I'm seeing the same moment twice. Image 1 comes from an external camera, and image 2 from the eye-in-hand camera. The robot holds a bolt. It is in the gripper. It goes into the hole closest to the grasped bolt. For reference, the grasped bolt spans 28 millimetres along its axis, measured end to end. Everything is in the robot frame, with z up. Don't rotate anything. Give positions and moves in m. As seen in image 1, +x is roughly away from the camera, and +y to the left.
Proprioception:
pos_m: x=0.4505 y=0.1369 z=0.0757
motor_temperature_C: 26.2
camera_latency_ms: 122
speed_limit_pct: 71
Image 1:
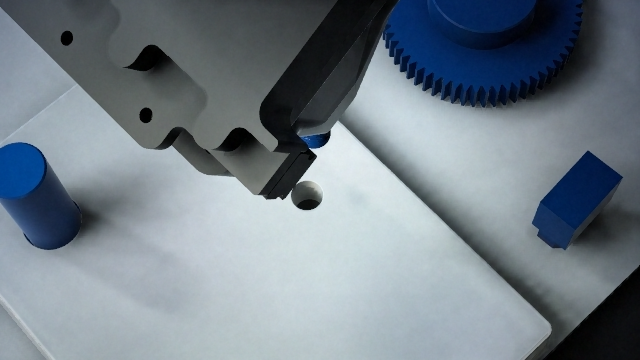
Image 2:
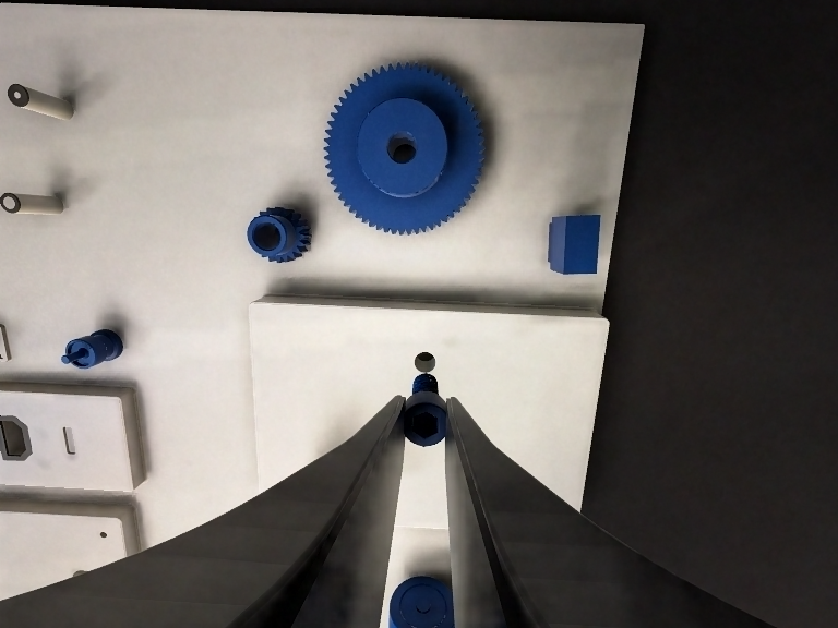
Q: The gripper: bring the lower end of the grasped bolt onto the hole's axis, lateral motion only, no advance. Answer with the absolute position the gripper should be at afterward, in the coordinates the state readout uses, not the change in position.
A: x=0.4479 y=0.1405 z=0.0757
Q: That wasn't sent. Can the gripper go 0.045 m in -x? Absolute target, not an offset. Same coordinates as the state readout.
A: x=0.4055 y=0.1369 z=0.0757
